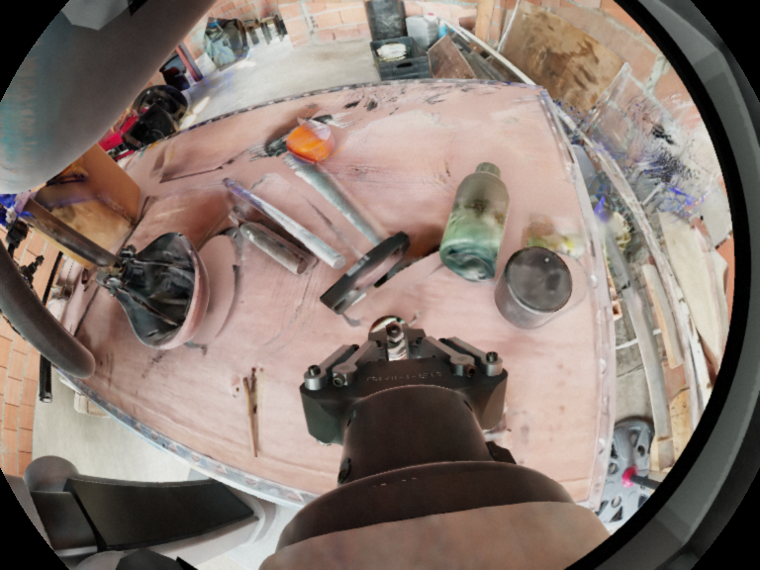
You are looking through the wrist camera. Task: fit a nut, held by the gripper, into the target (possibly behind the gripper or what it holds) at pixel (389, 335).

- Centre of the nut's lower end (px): x=394, y=333
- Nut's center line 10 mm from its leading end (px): x=394, y=329
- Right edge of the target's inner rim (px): x=403, y=334
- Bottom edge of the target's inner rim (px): x=389, y=349
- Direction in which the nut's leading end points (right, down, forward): [0.04, 0.53, 0.85]
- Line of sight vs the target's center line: 15°

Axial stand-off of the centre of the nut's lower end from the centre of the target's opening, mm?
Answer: Unclear when looking along the axis: probably 7 to 34 mm. A side view would settle it.
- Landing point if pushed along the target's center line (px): x=396, y=338
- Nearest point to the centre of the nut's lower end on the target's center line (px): x=386, y=330

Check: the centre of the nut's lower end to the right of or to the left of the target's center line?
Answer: Right

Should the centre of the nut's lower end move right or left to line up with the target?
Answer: Left

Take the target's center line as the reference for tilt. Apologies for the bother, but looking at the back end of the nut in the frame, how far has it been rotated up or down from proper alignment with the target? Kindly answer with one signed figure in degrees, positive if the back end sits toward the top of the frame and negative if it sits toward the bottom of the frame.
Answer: +8°

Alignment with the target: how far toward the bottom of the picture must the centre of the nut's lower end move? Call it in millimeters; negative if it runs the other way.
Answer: -3.3
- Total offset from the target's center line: 7.0 mm
